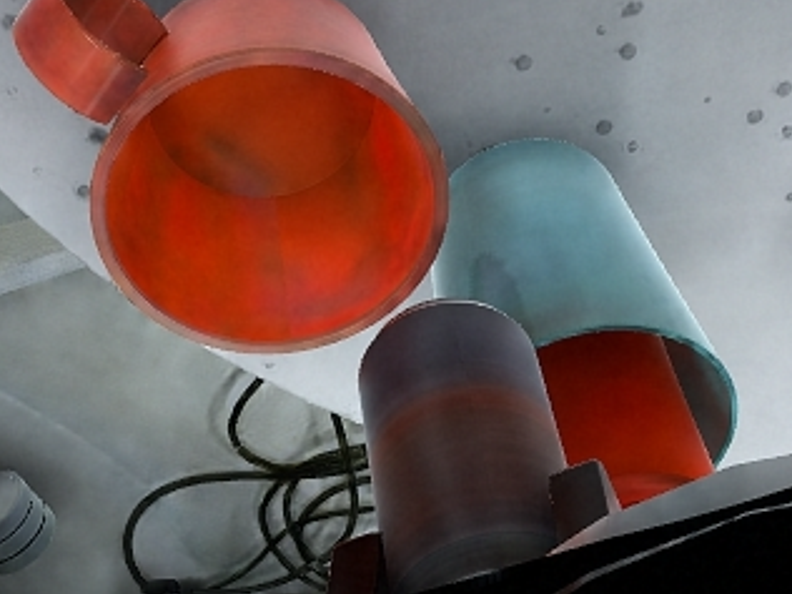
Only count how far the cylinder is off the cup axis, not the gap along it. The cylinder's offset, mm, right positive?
23.4 mm

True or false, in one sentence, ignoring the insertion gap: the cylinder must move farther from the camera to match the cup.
False, it must not move farther from the camera.

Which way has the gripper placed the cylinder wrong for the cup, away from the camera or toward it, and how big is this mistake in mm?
Away from the camera, 11.6 mm.
